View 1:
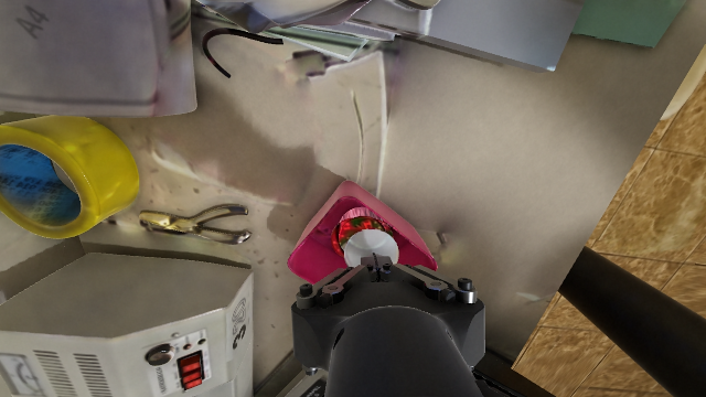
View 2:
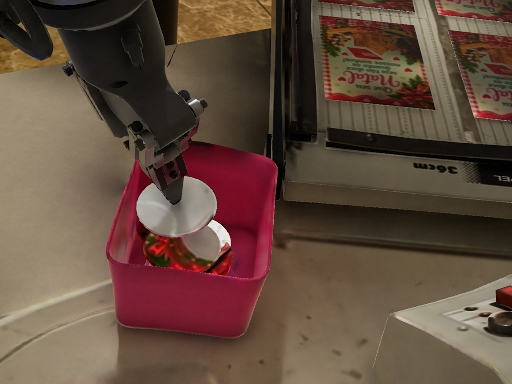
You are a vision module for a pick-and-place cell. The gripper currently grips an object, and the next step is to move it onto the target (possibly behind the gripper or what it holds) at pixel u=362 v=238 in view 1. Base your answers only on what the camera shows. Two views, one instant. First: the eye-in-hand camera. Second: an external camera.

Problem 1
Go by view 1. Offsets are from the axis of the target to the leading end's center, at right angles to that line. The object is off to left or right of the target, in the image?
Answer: Right

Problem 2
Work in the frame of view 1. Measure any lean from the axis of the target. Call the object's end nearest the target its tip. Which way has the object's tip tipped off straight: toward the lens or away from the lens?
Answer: Away from the lens, by 8°.

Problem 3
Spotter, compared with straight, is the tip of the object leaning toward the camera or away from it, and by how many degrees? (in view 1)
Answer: Away from the camera, 8°
